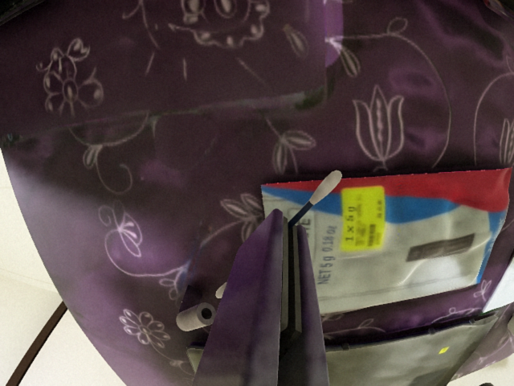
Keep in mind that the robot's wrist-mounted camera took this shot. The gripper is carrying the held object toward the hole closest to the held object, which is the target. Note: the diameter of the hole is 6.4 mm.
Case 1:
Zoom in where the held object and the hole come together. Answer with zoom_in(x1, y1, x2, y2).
zoom_in(160, 230, 260, 330)
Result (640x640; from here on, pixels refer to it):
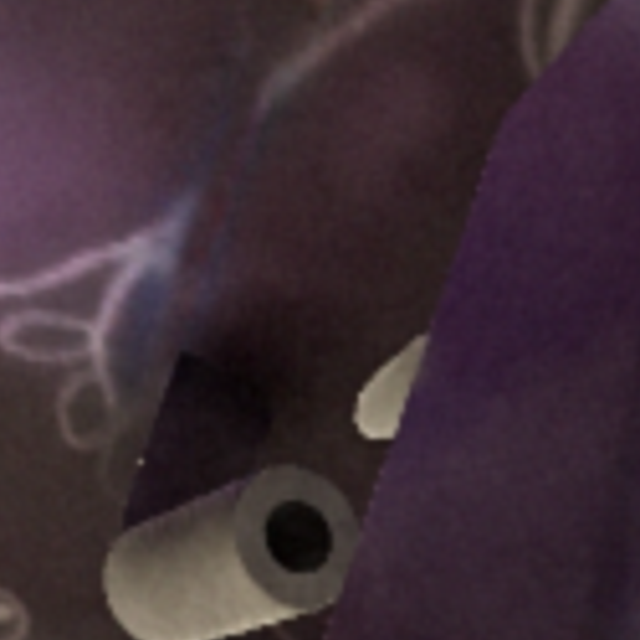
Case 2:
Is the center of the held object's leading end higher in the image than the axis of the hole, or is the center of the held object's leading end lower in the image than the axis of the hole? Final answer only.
Higher
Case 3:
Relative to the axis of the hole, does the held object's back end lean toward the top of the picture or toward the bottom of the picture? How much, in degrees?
Can't tell exactly from this view: somewhere between 25° up and 4° down. A closer look or another angle would help.
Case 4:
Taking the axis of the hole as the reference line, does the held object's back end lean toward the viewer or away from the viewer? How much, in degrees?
Hard to tell from this view: somewhere between 10° toward and 25° away. I'd look again from closer, or from another side.
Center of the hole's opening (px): (298, 536)
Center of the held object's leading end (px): (367, 426)
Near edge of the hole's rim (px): (267, 549)
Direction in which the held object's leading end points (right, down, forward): [-0.58, 0.70, 0.41]
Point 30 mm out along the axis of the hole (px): (520, 449)
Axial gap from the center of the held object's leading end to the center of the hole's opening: 14.8 mm
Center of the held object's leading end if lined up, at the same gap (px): (397, 498)
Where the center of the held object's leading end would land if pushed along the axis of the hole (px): (270, 470)
